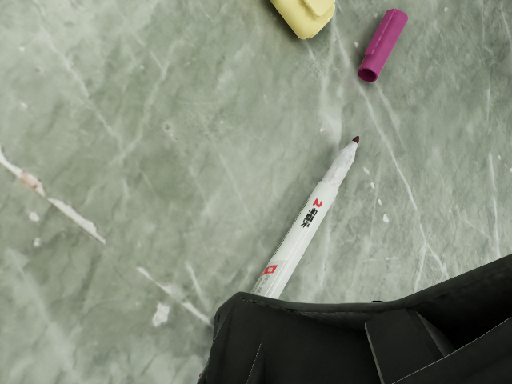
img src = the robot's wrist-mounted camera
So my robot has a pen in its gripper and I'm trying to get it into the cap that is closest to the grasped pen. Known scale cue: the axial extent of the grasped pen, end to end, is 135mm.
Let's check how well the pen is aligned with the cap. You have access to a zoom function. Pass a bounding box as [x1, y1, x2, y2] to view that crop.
[280, 10, 480, 210]
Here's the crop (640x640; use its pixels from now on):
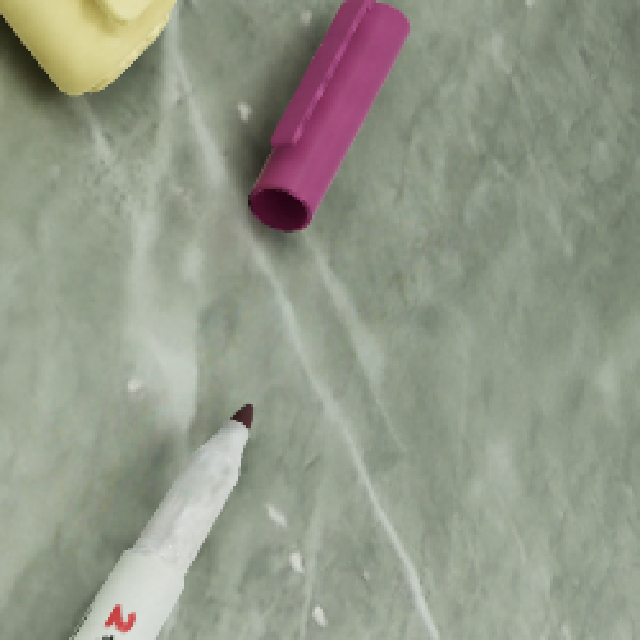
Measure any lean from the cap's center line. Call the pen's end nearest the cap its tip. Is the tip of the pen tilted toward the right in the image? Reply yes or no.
yes
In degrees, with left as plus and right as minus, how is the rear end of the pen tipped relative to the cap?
+3.6°
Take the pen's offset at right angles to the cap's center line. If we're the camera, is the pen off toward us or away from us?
away from us
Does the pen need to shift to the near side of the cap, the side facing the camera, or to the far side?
near
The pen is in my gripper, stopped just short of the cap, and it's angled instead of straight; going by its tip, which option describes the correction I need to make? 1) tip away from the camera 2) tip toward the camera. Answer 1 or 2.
2
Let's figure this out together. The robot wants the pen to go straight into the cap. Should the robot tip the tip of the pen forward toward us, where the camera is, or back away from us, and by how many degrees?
Forward toward us, 12.4 degrees.
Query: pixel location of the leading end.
[250, 405]
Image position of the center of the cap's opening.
[279, 209]
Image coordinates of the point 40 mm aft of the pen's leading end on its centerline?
[137, 596]
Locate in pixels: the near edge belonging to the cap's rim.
[287, 192]
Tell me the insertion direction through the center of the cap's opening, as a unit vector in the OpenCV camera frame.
[0.47, -0.85, 0.22]
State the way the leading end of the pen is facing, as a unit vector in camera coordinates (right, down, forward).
[0.52, -0.75, 0.41]
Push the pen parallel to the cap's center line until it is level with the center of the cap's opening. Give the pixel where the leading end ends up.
[332, 241]
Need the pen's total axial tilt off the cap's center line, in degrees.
12.9°
